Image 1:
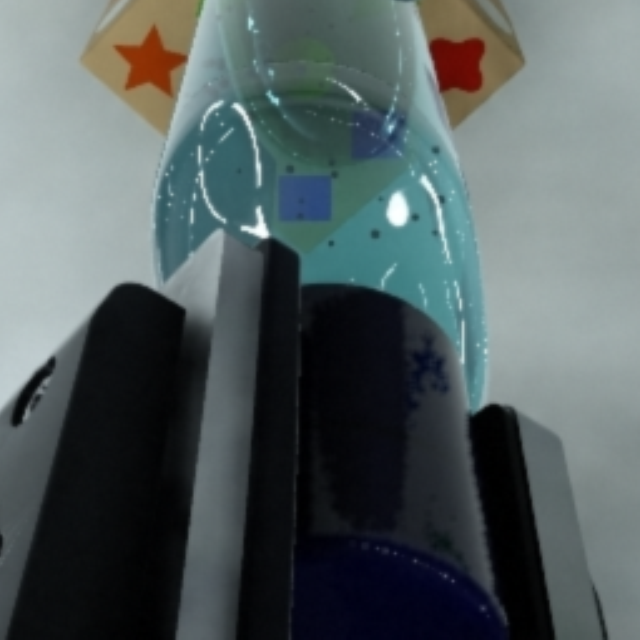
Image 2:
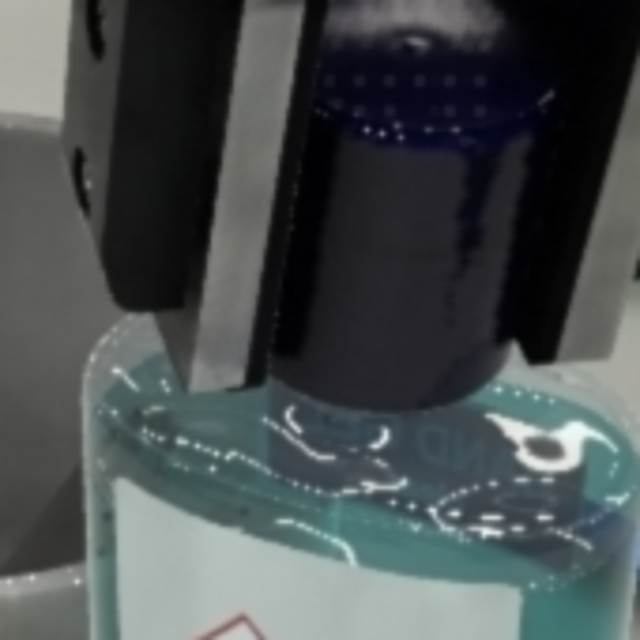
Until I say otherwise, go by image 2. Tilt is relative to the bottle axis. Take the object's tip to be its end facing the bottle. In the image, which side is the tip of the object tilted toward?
Left
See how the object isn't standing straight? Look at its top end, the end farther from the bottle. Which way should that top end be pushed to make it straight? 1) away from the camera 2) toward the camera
1
